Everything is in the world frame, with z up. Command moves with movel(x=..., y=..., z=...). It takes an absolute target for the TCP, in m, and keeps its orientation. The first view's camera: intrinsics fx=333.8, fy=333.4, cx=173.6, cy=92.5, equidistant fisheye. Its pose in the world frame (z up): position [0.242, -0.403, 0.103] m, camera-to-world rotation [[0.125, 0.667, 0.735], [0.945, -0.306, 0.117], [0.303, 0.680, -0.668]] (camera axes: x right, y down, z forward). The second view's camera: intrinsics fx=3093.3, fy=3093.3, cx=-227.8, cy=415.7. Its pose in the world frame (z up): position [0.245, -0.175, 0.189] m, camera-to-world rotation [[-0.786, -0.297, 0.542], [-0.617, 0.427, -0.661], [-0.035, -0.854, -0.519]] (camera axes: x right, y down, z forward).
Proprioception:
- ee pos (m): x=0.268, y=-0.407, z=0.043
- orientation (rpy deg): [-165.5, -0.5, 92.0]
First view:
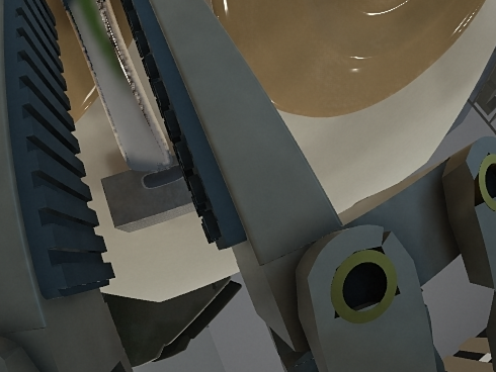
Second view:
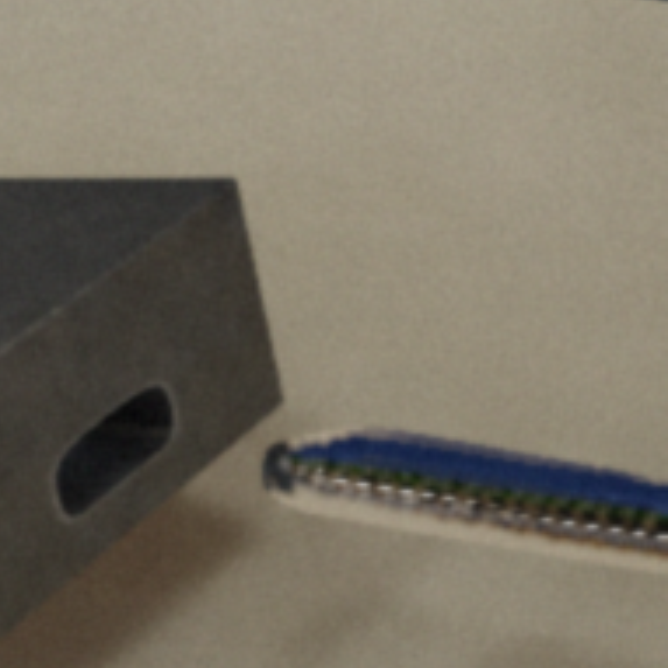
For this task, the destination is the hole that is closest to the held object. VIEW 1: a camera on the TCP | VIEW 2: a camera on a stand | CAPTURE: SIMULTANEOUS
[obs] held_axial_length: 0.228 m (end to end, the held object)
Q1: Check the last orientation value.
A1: [-165.5, -0.5, 92.0]

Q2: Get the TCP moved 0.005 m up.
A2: movel(x=0.268, y=-0.407, z=0.048)
